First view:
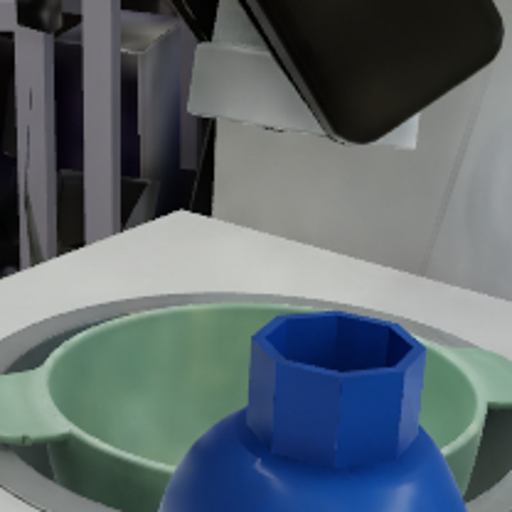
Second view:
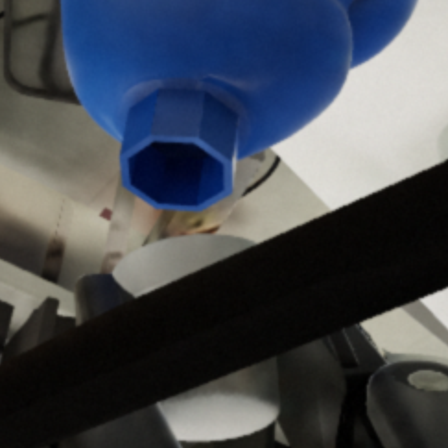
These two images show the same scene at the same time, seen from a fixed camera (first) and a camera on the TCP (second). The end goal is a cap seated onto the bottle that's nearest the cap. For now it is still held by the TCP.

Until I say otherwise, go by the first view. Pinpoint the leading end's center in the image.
x=301, y=134
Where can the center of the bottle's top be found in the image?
x=339, y=342
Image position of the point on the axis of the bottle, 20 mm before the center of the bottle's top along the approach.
x=352, y=172
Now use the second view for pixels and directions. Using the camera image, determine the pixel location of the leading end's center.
x=193, y=271
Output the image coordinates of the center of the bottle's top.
x=176, y=174
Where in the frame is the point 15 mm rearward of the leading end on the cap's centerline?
x=205, y=364
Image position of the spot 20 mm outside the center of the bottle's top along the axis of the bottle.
x=160, y=269
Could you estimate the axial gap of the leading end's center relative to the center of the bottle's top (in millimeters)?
22.9
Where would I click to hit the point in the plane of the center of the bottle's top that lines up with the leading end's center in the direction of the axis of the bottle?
x=209, y=160
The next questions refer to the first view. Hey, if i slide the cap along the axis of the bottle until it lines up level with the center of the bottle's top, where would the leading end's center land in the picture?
x=289, y=327
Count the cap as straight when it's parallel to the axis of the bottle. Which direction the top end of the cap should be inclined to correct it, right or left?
It should be inclined to the left.
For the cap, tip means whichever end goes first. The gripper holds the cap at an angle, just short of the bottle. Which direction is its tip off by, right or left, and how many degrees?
Left, 3.8 degrees
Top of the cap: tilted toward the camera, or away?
Away
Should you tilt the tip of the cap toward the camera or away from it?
away
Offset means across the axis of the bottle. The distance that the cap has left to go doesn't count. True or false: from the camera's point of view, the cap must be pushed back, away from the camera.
False
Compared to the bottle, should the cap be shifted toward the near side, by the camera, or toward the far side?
Toward the near side, 3.4 mm.
